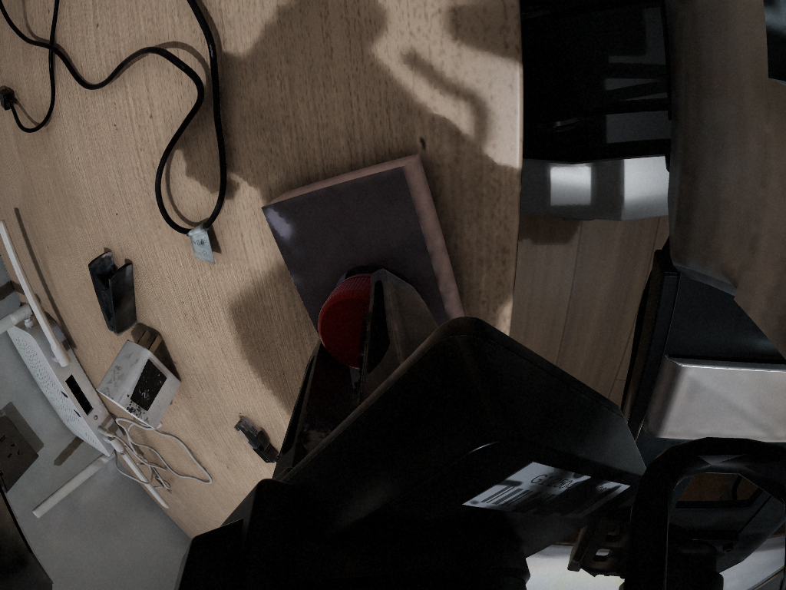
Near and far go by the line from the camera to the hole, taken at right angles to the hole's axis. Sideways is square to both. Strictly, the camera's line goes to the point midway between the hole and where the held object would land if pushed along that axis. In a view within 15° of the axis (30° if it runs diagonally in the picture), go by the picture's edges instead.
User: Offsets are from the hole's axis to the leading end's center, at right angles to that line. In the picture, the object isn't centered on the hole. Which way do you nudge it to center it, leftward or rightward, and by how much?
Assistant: Rightward, 1.8 mm
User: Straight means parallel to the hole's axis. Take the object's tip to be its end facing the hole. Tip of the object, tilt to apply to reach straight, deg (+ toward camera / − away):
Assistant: 12°
